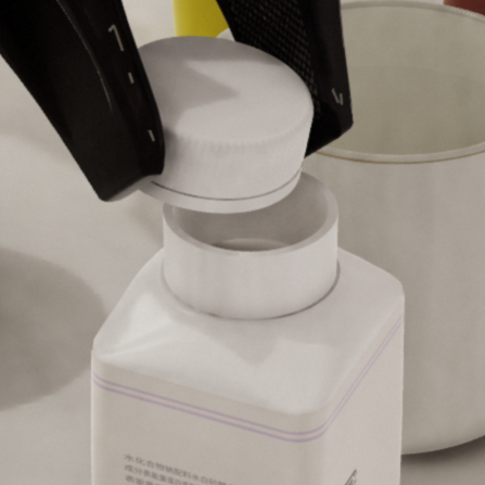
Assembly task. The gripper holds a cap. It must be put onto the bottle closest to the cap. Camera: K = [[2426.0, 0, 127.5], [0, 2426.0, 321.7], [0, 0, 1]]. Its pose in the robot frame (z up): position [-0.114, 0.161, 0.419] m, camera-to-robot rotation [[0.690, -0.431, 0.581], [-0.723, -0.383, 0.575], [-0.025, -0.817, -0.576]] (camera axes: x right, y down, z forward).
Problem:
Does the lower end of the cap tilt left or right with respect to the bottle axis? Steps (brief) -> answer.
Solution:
Lower end at (202, 153)
10 mm back along its center line: (210, 114)
If it were straight, that would be at (202, 112)
The difference has a component of 8.2 px right
At about 4.8 px/mm, that's 8.2 / 4.8 = 1.7 mm
Its tail end leans asin(1.7 / 10) = 10° that way, so its lower end points left
Answer: left

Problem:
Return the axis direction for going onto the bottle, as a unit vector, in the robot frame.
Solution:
[0.00, 0.00, -1.00]

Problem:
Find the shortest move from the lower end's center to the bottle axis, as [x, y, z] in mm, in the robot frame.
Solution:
[1.0, -12.5, 0.0]

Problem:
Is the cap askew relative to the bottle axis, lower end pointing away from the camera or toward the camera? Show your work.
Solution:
Lower end at (202, 153)
10 mm back along its center line: (210, 114)
If it were straight, that would be at (202, 112)
The difference has a component of 1.3 px toward the camera
At about 2.43 px/mm, that's 1.3 / 2.43 = 0.5 mm
Its tail end leans asin(0.5 / 10) = 3° that way, so its lower end points away from the camera
Answer: away

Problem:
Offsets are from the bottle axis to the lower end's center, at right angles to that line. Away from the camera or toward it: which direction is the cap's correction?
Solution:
Toward the camera.

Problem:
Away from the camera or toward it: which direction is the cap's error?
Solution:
Away from the camera.

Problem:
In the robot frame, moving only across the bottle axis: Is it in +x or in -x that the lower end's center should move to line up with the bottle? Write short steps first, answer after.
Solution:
Move right ≈ 10.0 mm, along [0.67, -0.74, 0.00]
Move away from the camera ≈ -7.6 mm, along [0.74, 0.67, 0.00]
x: 10.0 × 0.67 + -7.6 × 0.74 = 1.1 mm
Answer: +x

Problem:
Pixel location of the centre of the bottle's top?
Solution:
(250, 208)

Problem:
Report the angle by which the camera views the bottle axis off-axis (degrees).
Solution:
57°

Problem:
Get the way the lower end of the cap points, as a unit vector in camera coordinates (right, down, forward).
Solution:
[-0.14, 0.77, 0.62]

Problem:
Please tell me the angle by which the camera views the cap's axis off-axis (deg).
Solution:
56°

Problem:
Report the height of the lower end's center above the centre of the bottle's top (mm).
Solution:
8.9 mm

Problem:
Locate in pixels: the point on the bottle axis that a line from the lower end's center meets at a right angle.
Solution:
(250, 172)

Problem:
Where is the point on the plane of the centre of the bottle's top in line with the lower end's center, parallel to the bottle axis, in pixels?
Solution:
(203, 189)
